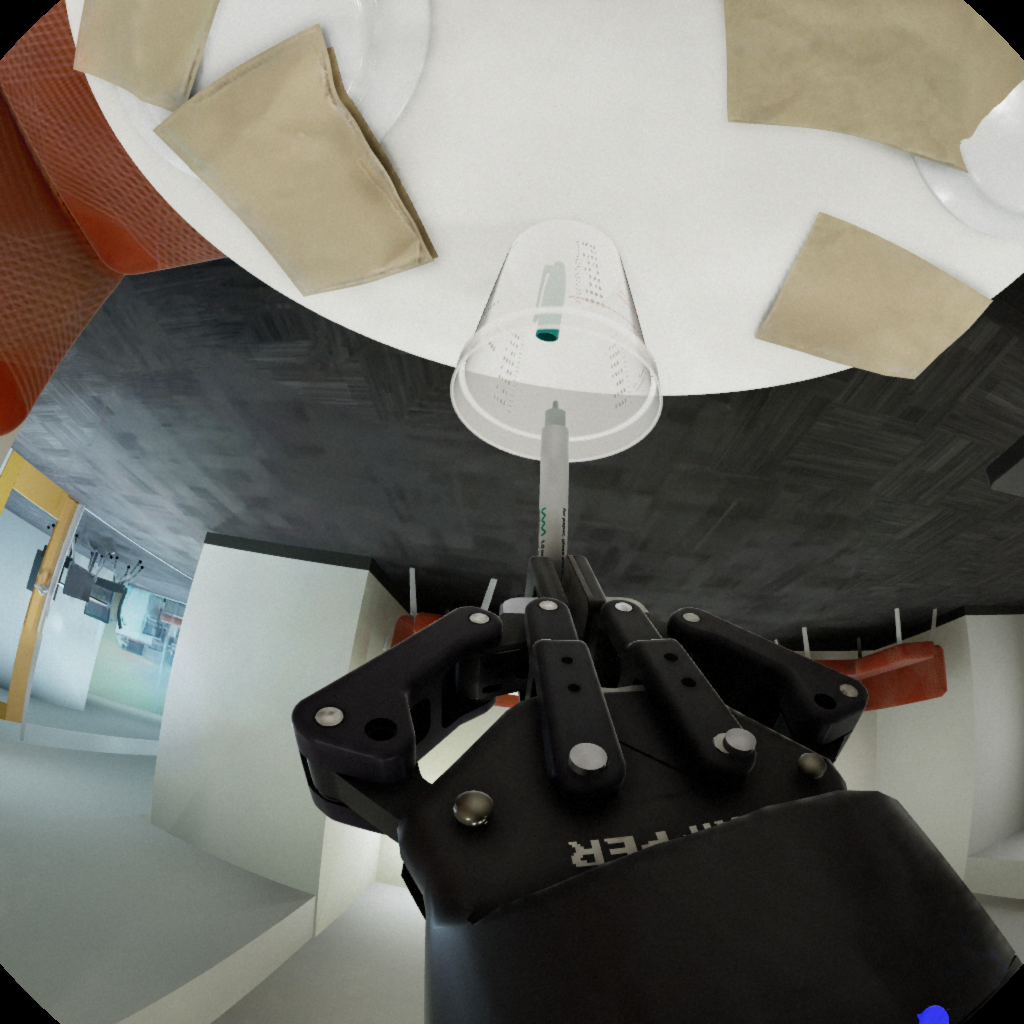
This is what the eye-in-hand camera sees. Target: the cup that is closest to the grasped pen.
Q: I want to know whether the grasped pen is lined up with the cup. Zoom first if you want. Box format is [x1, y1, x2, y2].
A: [340, 190, 760, 610]
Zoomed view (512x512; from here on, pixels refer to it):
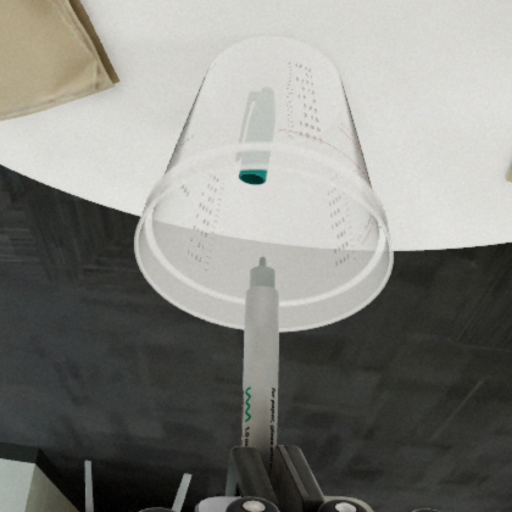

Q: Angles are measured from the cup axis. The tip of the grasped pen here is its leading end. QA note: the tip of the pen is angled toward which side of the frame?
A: Left

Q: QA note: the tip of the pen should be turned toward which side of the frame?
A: Right

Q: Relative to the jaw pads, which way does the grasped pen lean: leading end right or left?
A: right

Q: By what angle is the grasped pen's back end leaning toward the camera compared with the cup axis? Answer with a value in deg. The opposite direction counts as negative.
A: -6.3

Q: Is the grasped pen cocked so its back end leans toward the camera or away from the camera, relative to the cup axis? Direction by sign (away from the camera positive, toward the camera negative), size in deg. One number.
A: 6.3

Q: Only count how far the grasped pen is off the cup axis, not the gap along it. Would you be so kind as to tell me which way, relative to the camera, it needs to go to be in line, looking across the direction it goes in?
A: Away from the camera

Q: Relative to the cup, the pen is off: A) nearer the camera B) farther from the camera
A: A
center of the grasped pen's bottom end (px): (262, 257)
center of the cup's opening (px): (263, 263)
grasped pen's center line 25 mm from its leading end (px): (261, 319)
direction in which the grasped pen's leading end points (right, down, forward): [0.05, -0.94, 0.33]
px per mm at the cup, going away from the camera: 1.7

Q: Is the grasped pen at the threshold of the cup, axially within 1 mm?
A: yes
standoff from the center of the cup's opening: 0 mm
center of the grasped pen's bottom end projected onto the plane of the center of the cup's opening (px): (262, 256)
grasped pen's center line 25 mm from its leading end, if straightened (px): (258, 315)
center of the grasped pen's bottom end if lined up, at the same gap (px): (262, 264)
